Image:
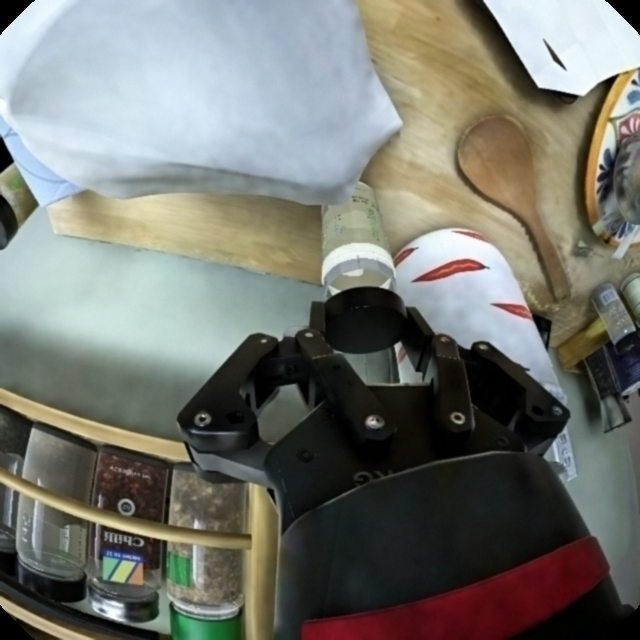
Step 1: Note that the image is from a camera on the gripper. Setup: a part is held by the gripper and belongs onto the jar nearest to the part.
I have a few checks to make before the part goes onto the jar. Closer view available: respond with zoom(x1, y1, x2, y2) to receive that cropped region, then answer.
zoom(300, 220, 430, 350)
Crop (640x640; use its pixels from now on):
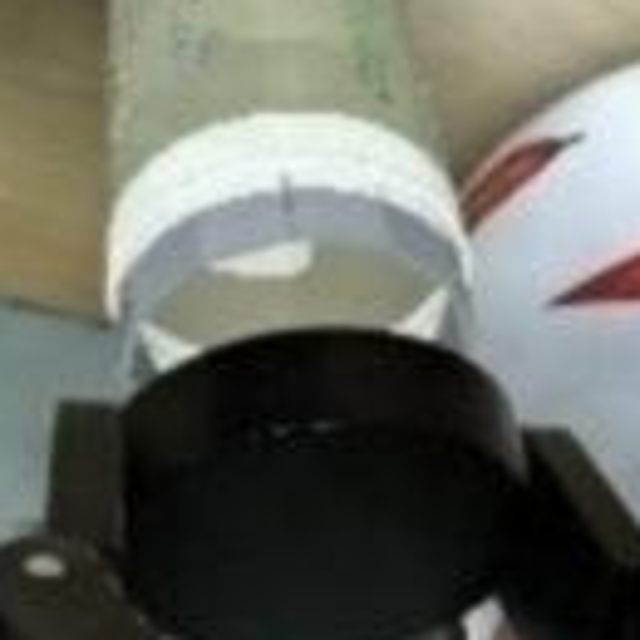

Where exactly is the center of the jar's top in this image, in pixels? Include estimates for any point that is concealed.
[298, 360]

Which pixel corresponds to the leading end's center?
[308, 465]

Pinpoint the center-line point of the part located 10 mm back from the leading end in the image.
[316, 536]

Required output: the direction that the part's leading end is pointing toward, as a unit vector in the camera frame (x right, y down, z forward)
[-0.01, -0.82, 0.57]

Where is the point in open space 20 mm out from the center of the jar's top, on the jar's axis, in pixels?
[313, 494]

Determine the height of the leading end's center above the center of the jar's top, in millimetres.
14.5

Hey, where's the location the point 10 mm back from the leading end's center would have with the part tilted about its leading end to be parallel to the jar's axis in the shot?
[315, 536]

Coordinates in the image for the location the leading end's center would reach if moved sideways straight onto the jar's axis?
[309, 455]

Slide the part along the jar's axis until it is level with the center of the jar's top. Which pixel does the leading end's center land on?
[297, 370]

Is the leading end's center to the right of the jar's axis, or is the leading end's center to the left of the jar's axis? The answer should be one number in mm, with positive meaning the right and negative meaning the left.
-0.2

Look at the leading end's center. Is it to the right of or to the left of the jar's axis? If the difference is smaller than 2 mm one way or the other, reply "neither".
neither

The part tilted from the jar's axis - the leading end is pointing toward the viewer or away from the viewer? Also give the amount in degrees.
0 deg

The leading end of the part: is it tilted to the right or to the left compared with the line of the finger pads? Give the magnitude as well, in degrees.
1 deg left
